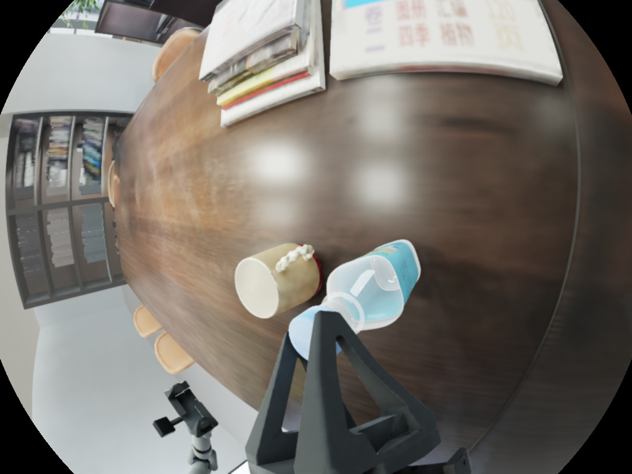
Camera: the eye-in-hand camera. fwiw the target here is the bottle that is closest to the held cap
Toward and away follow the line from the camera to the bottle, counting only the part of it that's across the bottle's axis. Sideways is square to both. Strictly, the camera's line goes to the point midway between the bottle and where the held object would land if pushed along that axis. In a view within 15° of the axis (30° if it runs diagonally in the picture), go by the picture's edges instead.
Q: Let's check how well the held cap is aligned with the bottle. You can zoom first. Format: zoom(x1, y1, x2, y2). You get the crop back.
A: zoom(270, 270, 370, 370)
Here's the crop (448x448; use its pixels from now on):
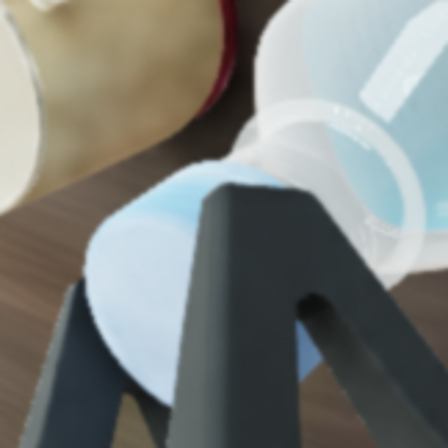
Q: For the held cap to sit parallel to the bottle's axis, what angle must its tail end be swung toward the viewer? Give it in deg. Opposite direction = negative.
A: 4
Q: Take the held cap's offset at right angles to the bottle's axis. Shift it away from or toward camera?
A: Away
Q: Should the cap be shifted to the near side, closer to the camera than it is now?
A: No
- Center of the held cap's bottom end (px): [249, 265]
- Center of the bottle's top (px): [264, 252]
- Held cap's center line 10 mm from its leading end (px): [203, 303]
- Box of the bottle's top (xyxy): [181, 160, 355, 338]
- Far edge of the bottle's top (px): [210, 296]
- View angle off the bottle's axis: 43°
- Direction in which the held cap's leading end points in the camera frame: [0.59, -0.18, 0.79]
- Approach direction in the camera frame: [0.56, -0.14, 0.82]
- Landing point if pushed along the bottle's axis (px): [268, 249]
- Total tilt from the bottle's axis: 4°
